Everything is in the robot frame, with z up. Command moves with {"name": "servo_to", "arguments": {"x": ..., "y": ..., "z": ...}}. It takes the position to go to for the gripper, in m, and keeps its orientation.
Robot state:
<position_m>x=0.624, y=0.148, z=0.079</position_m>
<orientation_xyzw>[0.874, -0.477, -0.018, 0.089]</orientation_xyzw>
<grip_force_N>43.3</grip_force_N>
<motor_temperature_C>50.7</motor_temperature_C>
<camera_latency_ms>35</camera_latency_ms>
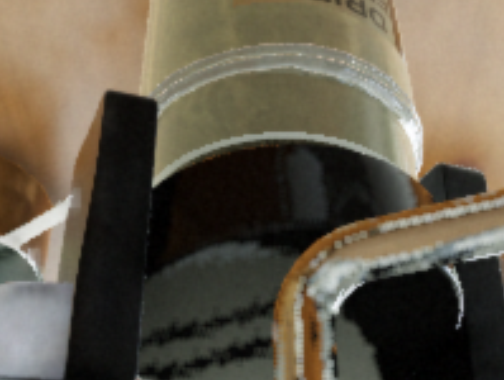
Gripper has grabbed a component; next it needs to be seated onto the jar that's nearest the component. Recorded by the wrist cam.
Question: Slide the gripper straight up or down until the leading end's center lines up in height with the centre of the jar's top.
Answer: {"name": "servo_to", "arguments": {"x": 0.624, "y": 0.148, "z": 0.075}}
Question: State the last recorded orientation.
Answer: [0.874, -0.477, -0.018, 0.089]
